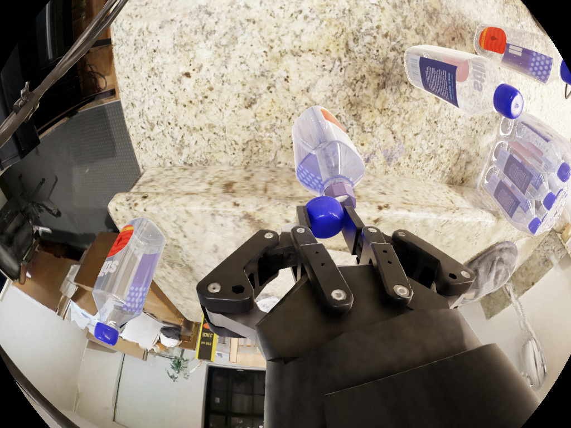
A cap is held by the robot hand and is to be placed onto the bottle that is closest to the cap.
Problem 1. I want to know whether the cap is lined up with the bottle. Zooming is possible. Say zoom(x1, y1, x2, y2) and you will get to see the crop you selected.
zoom(250, 140, 380, 270)
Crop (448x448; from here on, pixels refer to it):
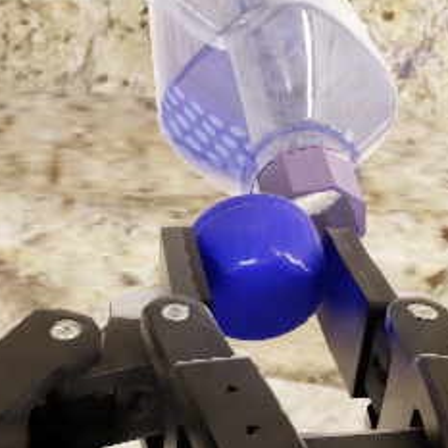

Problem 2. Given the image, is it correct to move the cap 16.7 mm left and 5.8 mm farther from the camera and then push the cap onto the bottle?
Not yet. That move goes the wrong way. Shift the cap 16.7 mm right and 5.8 mm farther from the camera. Then push it straight on.
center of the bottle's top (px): (317, 227)
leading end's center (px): (249, 241)
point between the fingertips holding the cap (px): (253, 269)
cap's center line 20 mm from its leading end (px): (261, 303)
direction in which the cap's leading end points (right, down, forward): [-0.01, -0.69, 0.72]
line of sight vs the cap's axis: 44°
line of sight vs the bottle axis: 44°
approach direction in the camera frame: [-0.01, -0.69, 0.72]
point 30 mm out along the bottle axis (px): (343, 320)
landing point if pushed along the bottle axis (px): (246, 227)
